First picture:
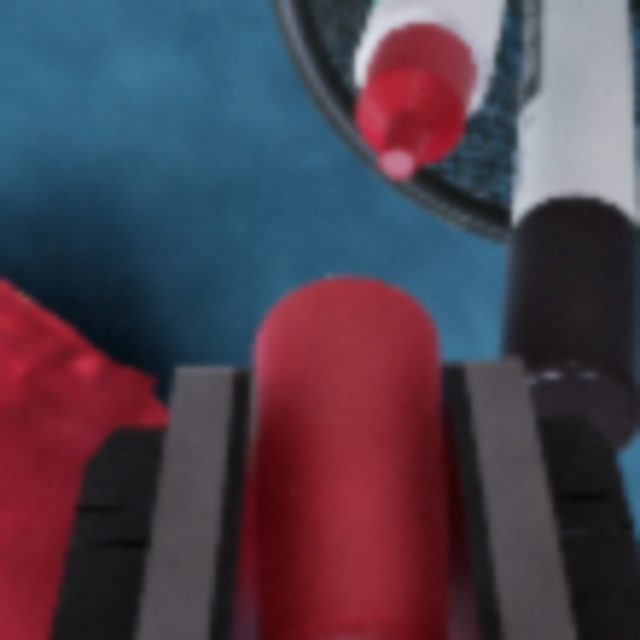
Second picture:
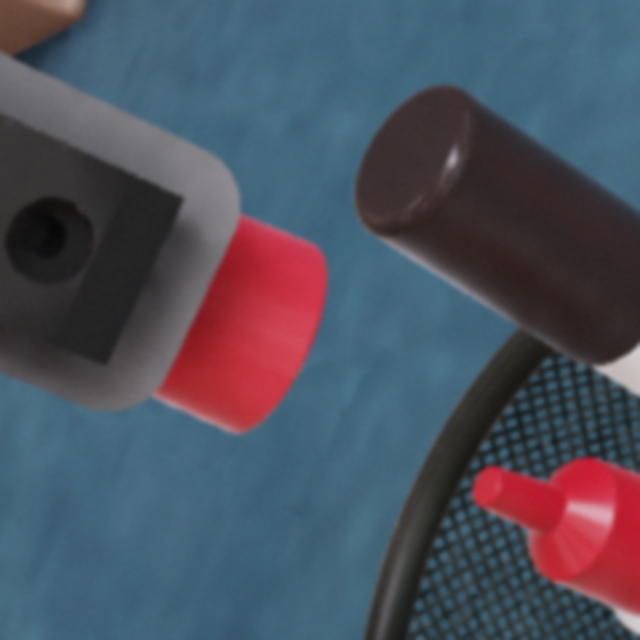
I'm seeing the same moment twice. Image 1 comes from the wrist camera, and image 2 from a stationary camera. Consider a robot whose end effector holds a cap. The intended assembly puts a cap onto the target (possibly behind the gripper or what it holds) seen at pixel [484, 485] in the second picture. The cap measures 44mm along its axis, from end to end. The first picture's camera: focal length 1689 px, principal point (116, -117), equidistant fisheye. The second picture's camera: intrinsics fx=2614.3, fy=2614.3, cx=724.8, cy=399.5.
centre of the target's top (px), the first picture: (398, 163)
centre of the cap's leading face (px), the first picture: (346, 351)
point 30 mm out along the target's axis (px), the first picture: (366, 319)
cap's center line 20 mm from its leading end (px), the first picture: (350, 487)
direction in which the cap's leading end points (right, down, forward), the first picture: [0.10, -0.35, 0.93]
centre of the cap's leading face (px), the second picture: (273, 338)
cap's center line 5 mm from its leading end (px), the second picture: (222, 316)
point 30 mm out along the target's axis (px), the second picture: (215, 380)
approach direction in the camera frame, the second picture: [0.71, 0.32, 0.63]
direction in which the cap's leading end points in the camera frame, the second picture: [0.78, 0.37, 0.51]
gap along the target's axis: 28 mm
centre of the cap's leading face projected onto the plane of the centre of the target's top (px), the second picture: (520, 439)
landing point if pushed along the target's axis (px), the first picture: (378, 205)

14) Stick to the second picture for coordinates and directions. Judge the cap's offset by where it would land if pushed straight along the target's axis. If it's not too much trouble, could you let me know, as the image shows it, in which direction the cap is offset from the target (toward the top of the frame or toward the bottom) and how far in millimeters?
Toward the top of the frame, 5 mm

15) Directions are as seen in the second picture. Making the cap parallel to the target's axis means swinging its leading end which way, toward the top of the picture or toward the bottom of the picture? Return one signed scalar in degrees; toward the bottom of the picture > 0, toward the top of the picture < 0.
-1

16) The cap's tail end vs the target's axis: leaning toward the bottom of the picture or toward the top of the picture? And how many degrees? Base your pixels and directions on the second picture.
1° up

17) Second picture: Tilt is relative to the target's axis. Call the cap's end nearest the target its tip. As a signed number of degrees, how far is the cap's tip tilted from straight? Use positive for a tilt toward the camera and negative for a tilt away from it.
+8°

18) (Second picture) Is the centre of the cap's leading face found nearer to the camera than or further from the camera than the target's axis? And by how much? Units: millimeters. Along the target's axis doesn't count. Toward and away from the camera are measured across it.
3 mm nearer

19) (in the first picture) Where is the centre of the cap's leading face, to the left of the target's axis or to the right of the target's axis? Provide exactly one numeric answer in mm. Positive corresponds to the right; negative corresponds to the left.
-1
